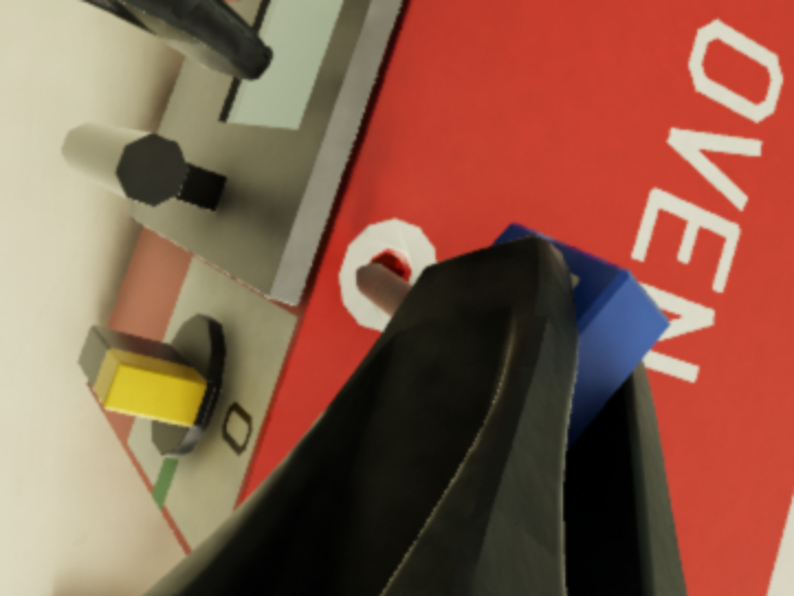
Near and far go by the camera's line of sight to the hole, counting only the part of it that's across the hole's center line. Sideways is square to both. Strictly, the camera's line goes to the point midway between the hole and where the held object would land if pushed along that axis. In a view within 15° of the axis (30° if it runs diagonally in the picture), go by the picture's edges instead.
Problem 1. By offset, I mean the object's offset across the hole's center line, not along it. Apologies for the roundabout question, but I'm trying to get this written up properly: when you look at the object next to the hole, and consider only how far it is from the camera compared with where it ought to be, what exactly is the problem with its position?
It's too close to the camera

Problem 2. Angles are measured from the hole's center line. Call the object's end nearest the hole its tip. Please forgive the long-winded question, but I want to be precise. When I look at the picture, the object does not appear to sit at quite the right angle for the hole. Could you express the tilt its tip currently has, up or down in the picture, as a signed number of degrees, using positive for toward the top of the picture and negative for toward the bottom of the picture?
+6.7°

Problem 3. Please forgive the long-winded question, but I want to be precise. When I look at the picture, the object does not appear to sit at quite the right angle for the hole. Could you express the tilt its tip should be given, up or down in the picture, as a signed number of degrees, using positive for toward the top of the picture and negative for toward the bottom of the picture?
-6.7°
